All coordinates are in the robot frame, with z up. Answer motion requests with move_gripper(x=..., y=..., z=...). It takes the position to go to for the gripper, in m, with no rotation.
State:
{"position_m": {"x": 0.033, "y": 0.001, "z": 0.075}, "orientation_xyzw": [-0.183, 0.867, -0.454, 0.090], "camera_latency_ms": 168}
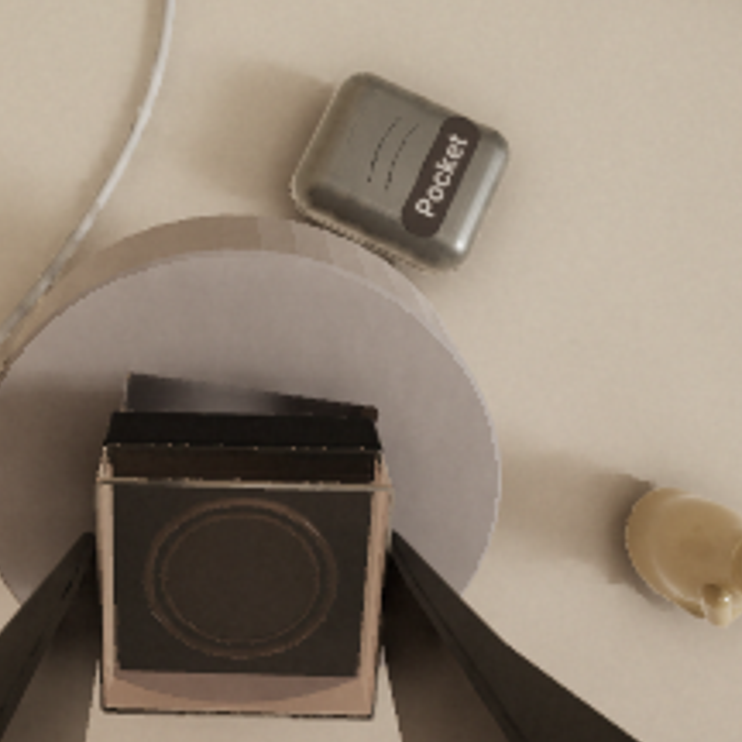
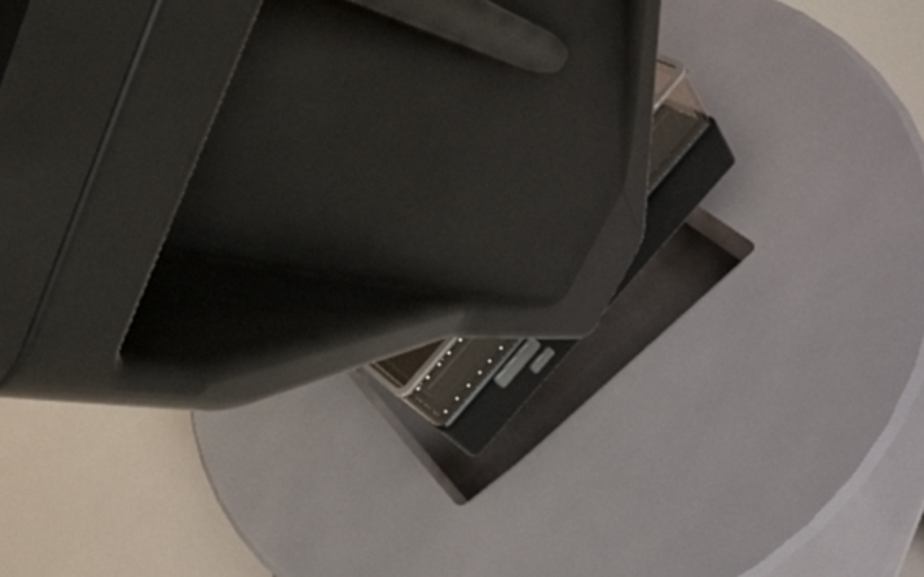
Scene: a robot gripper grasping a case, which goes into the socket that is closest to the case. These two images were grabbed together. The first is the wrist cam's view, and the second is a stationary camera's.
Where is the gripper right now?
{"x": 0.033, "y": 0.001, "z": 0.075}
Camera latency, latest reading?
168 ms
